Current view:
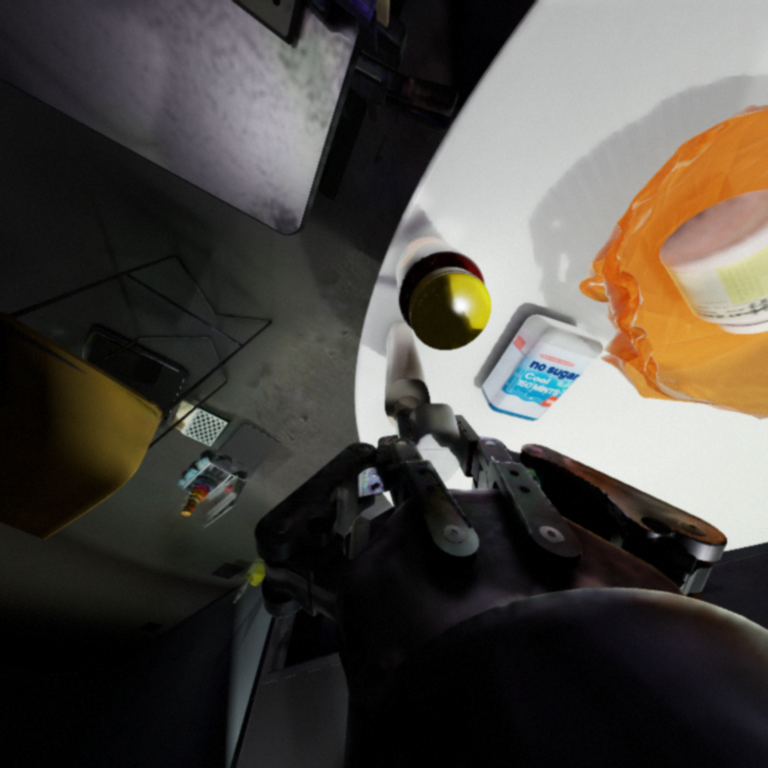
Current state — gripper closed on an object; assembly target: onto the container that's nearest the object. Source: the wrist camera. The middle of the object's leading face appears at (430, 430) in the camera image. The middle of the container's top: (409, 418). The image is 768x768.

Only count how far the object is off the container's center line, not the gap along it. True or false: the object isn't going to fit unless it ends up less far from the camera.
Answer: True
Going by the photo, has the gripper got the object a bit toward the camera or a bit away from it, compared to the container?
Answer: A bit away from the camera, 3.2 mm.
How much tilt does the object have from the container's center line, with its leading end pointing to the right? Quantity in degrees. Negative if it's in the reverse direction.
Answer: -1
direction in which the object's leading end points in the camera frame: [-0.01, -0.60, 0.80]
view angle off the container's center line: 43 deg
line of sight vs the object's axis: 48 deg
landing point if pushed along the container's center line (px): (428, 419)
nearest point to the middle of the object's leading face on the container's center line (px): (410, 429)
